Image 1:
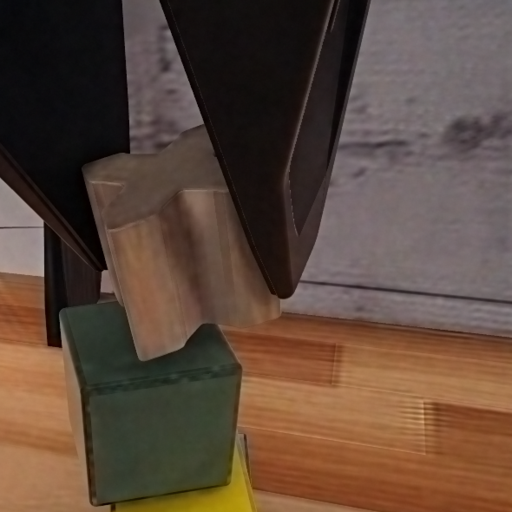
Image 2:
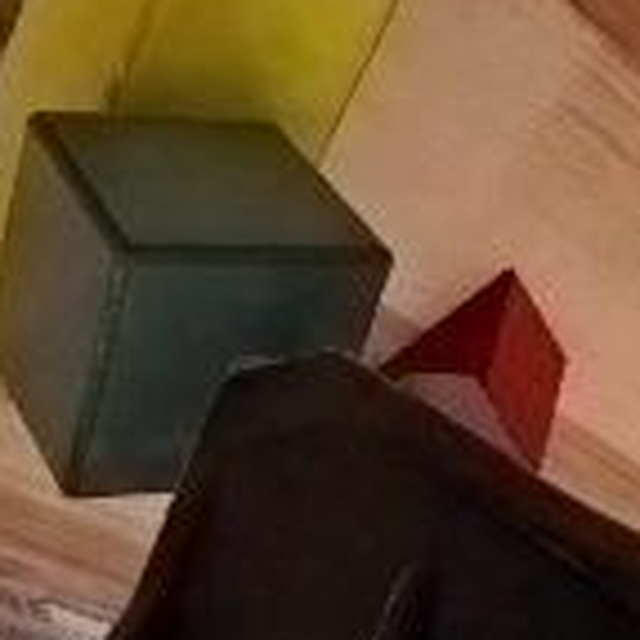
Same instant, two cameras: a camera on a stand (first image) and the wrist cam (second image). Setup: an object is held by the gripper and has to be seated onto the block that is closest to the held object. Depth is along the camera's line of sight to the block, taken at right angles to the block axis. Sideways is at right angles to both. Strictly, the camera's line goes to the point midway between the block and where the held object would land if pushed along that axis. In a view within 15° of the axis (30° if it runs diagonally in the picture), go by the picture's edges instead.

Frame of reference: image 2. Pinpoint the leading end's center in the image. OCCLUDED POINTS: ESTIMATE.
(322, 462)
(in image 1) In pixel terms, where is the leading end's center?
(192, 302)
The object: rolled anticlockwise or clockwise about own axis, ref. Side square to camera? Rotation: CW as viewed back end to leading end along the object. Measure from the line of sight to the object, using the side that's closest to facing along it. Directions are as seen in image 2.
Clockwise
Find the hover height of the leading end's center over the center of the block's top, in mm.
8 mm
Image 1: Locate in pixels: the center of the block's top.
(145, 334)
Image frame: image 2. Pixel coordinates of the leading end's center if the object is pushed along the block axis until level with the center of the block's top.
(287, 413)
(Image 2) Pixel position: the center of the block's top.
(231, 380)
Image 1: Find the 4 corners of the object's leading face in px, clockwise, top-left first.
(111, 290), (238, 247), (286, 316), (140, 364)
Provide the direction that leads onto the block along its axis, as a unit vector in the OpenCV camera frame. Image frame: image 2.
[-0.43, -0.63, 0.65]
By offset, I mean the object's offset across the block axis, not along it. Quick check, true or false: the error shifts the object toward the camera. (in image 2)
False
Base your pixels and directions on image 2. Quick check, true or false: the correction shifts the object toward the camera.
True
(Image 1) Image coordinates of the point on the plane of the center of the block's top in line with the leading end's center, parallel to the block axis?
(190, 340)
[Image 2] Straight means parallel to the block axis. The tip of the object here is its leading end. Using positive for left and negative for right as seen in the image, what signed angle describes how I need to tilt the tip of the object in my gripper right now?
10°
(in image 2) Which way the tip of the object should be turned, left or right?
It should be turned to the left.
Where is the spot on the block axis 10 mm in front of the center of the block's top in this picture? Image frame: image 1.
(145, 286)
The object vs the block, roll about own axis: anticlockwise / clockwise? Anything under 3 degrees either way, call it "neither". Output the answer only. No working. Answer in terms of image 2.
neither
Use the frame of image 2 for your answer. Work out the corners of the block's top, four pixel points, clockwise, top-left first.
(123, 252), (402, 255), (322, 488), (62, 507)
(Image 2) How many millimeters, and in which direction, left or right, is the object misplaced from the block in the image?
3 mm, right
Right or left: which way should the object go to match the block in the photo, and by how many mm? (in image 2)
Left, 3 mm
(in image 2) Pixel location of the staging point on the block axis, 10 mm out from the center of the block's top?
(274, 441)
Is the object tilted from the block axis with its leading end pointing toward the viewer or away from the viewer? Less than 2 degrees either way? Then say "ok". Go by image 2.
Away
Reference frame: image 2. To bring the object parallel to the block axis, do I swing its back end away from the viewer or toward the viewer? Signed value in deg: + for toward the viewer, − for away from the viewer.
-7
